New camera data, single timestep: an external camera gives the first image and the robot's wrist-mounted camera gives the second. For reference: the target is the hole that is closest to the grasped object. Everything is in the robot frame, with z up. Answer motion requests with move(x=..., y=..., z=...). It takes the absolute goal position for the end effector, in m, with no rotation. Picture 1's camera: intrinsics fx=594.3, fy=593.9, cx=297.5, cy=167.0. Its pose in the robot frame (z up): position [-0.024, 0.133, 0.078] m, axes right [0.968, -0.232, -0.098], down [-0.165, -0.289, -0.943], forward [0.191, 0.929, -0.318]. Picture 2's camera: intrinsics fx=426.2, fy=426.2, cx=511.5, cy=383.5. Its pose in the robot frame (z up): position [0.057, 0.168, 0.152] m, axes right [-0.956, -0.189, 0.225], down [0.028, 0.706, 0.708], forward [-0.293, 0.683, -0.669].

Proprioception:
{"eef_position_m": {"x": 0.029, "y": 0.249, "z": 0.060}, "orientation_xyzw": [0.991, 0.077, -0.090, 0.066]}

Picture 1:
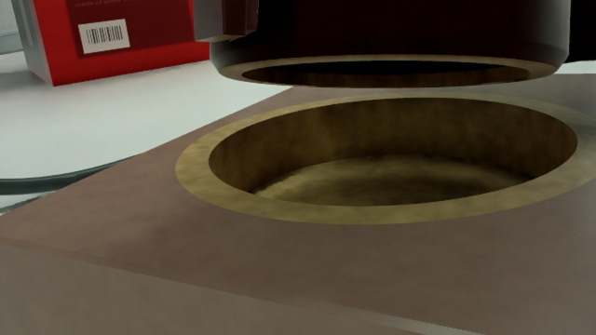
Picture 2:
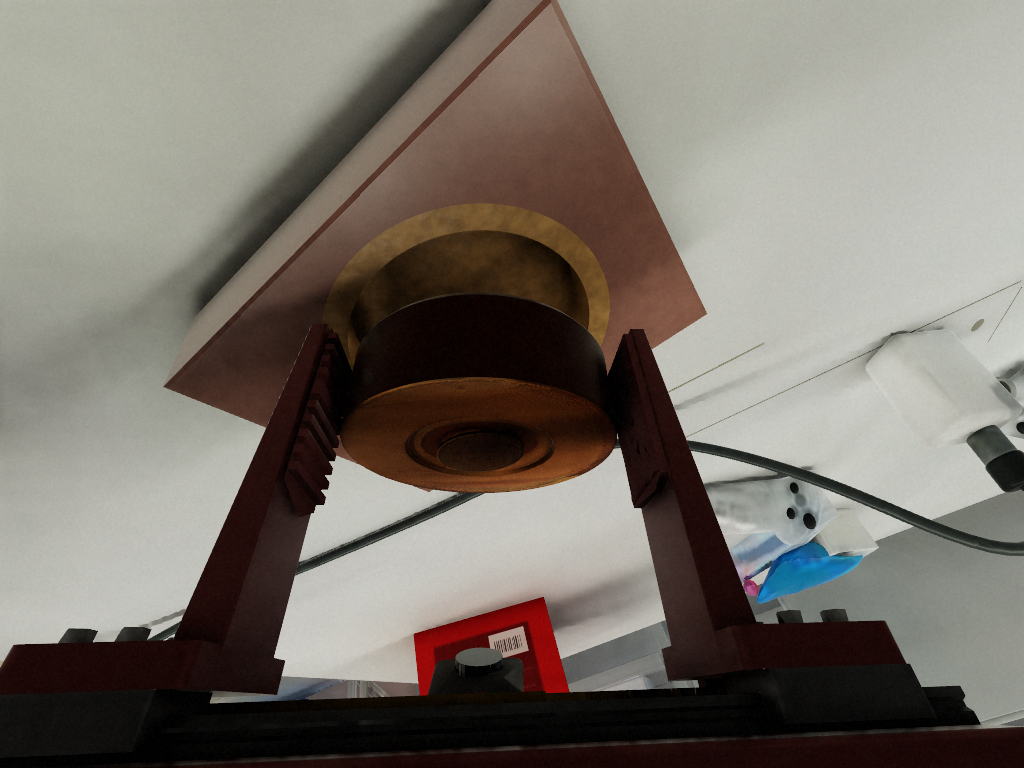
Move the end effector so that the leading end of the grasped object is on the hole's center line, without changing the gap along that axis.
move(x=0.029, y=0.249, z=0.060)
